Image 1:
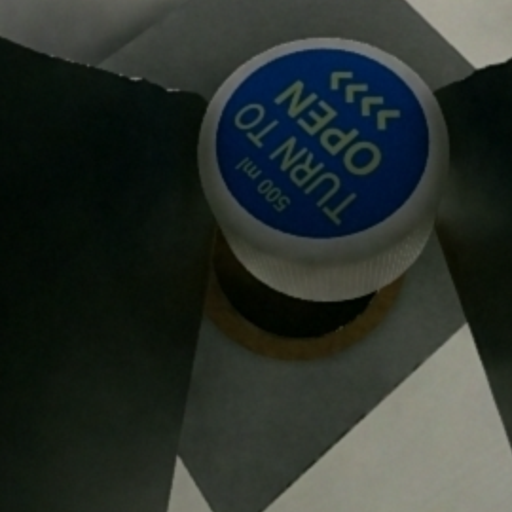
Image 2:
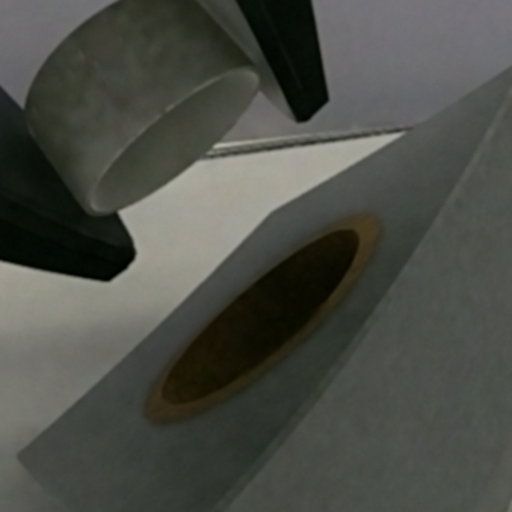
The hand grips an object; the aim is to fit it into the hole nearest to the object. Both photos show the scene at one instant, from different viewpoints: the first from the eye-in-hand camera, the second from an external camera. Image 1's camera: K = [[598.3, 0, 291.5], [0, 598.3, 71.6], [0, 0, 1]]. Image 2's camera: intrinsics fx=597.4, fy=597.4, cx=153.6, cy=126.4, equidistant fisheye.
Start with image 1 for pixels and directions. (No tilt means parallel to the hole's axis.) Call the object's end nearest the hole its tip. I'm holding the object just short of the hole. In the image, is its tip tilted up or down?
Down
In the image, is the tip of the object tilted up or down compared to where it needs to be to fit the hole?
down
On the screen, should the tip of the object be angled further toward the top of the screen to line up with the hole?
Yes
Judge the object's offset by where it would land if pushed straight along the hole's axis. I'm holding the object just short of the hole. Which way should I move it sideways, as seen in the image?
Left.
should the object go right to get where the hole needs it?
no
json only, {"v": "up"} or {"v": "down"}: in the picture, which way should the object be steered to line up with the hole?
{"v": "down"}
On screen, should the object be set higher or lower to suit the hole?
lower
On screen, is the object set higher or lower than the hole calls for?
higher
